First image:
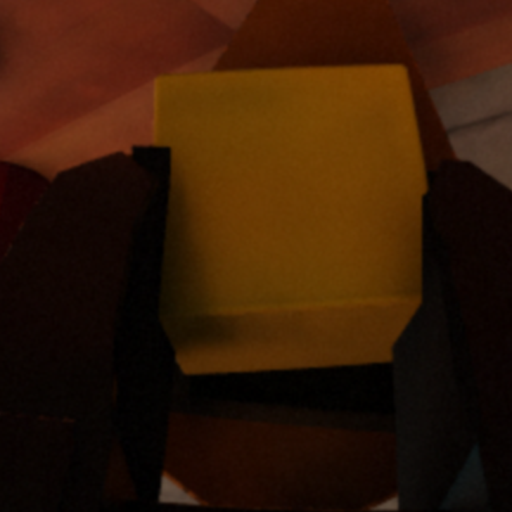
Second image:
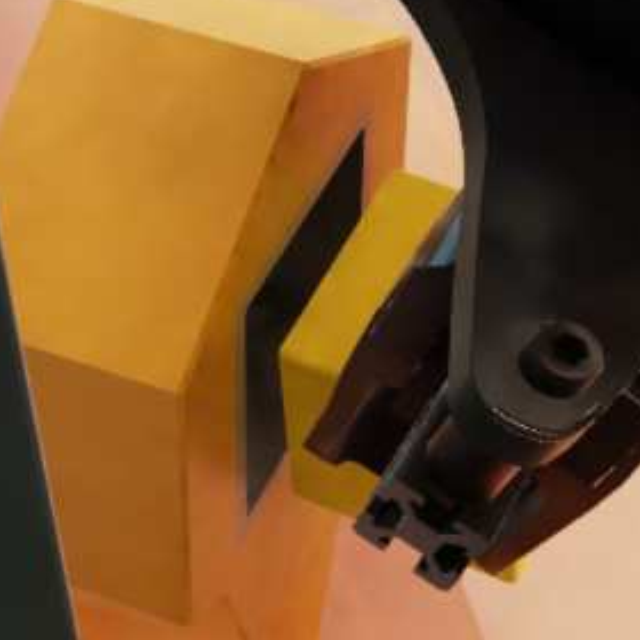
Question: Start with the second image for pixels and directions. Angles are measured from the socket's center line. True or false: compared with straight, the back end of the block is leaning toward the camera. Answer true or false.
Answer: true
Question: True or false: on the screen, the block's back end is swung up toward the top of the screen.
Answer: False
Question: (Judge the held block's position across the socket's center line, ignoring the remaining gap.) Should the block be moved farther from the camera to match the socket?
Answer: No
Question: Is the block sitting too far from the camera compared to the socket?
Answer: Yes
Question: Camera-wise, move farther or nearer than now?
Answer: Nearer
